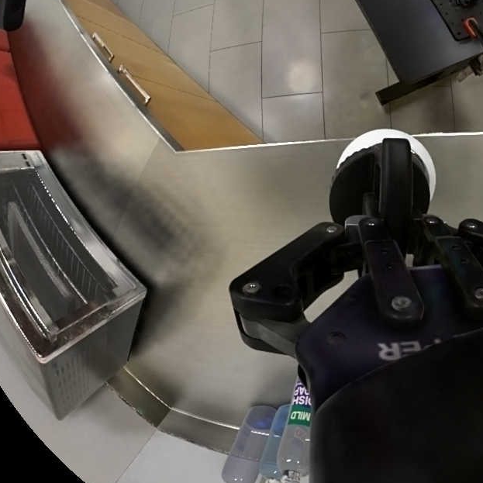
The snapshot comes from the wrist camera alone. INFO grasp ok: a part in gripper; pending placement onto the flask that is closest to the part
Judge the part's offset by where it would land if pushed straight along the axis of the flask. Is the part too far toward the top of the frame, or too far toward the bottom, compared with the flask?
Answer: Too far toward the bottom
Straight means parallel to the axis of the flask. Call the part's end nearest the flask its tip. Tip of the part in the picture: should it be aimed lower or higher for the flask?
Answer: lower
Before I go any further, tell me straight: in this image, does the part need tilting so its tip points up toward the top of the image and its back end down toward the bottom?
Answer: No
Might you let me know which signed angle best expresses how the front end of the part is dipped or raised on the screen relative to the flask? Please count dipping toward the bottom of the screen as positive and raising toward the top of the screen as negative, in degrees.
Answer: -9°
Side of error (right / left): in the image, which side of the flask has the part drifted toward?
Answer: Left
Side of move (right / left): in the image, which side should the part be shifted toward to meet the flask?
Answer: Right
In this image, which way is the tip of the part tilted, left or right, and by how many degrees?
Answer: Left, 7 degrees
